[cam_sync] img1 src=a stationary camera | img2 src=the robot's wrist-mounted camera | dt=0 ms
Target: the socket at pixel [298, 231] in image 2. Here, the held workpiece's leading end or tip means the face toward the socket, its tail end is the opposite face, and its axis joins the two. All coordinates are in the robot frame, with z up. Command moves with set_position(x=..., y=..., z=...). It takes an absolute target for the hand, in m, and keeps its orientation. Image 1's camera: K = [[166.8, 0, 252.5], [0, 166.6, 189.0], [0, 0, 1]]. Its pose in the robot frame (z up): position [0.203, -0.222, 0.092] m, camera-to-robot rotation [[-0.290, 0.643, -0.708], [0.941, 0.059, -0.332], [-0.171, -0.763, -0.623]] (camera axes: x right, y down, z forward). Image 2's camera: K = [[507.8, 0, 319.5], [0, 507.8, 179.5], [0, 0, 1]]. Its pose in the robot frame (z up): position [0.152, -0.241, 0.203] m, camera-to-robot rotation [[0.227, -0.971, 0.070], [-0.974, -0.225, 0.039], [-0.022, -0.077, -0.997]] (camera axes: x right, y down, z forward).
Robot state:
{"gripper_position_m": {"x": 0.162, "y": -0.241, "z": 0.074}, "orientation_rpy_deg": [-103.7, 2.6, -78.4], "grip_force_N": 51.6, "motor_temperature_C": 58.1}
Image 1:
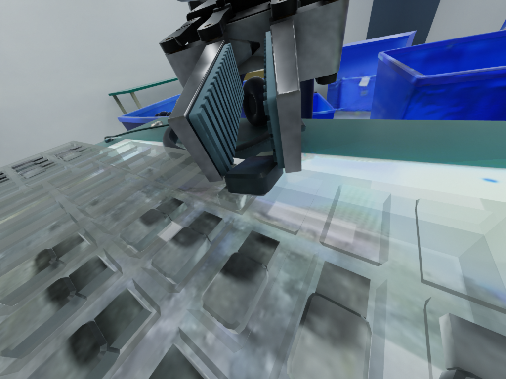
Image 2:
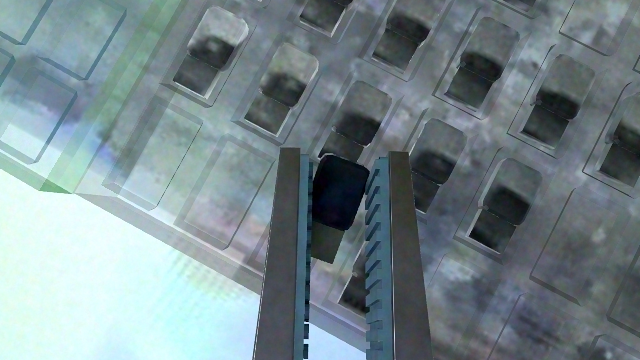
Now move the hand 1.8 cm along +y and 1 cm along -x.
set_position(x=0.152, y=-0.223, z=0.074)
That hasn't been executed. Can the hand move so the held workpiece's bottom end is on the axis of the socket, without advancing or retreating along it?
set_position(x=0.152, y=-0.233, z=0.074)
